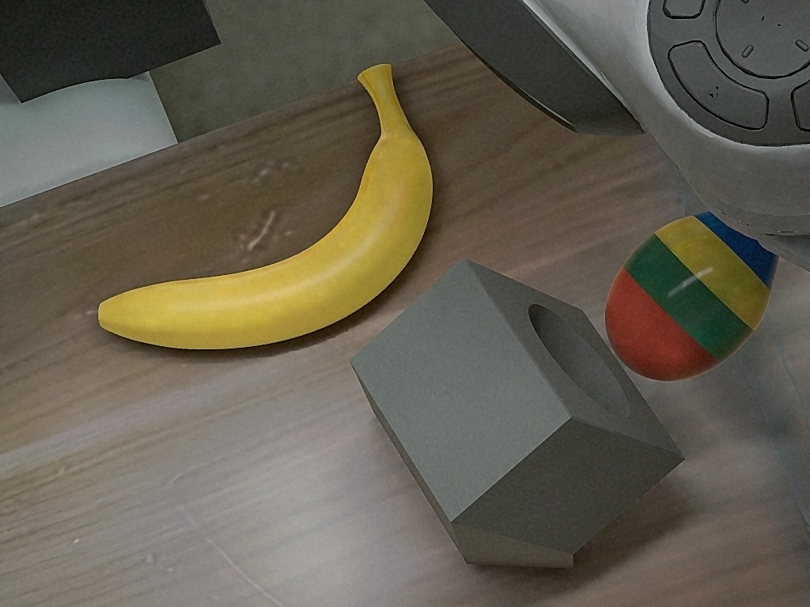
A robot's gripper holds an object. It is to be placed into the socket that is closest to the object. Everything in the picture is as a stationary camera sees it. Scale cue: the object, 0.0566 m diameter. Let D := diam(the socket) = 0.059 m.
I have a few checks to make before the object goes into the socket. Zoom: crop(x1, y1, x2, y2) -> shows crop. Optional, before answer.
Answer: crop(450, 150, 810, 510)
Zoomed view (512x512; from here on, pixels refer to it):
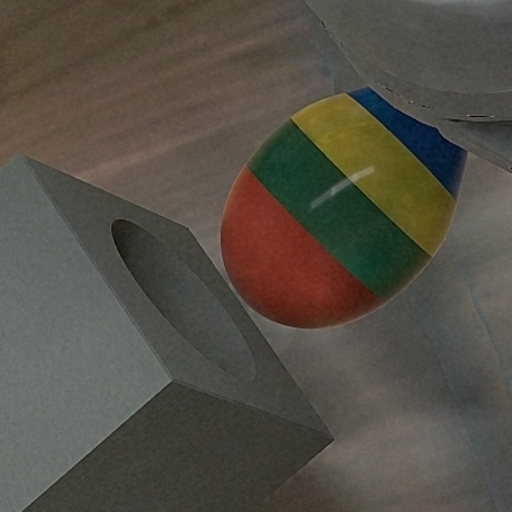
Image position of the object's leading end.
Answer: [247, 304]
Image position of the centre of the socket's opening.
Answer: [184, 299]
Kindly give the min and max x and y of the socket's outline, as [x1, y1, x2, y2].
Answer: [111, 219, 255, 380]
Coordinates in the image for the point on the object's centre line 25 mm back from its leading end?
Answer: [309, 239]
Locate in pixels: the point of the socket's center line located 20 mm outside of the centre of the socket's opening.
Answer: [236, 253]
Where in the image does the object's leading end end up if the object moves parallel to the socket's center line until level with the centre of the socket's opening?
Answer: [211, 335]
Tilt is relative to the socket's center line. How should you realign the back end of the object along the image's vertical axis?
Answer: Tilt it down
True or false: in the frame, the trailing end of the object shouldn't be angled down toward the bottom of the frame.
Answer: False
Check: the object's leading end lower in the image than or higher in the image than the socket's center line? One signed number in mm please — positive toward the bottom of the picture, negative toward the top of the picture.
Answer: 12.7
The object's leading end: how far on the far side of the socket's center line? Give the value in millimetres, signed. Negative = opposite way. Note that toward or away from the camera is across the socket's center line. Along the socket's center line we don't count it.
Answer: -4.5
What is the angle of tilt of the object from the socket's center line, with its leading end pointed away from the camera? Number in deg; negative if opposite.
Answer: -11.0
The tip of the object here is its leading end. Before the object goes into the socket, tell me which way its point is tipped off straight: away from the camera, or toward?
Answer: Toward
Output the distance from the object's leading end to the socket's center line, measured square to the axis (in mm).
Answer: 13.5 mm
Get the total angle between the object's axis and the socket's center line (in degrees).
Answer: 11.9°
